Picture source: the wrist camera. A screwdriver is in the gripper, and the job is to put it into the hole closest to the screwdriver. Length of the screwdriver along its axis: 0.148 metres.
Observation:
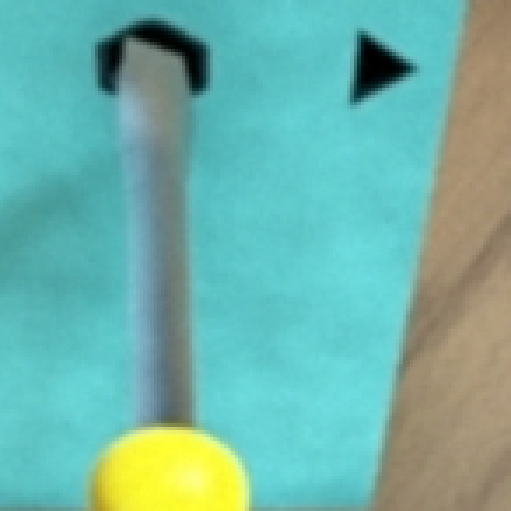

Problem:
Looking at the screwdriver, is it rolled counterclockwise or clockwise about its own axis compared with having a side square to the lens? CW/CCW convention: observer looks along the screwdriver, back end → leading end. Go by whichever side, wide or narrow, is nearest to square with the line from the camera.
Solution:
clockwise
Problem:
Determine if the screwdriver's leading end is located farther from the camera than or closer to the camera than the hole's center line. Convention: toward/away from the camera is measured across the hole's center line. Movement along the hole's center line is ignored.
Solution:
closer
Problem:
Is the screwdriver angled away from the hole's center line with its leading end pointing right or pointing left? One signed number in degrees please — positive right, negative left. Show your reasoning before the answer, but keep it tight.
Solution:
Leading end at (153, 50)
30 mm back along its center line: (160, 319)
If it were straight, that would be at (160, 309)
The difference has a component of 1.1 px left
At about 12.34 px/mm, that's 1.1 / 12.34 = 0.1 mm
Its back end leans asin(0.1 / 30) = 0° that way
Answer: 0
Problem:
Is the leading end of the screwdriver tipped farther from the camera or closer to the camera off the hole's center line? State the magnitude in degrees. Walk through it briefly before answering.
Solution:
Leading end at (153, 50)
30 mm back along its center line: (160, 319)
If it were straight, that would be at (160, 309)
The difference has a component of 10.1 px farther from the camera
At about 10.36 px/mm, that's 10.1 / 10.36 = 1.0 mm
Its back end leans asin(1.0 / 30) = 2° that way, so its leading end points closer to the camera
Answer: 2° closer
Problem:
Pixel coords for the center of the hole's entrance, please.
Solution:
(152, 66)
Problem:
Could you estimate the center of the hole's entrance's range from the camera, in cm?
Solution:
15.3 cm
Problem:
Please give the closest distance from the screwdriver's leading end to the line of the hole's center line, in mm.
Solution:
7.1
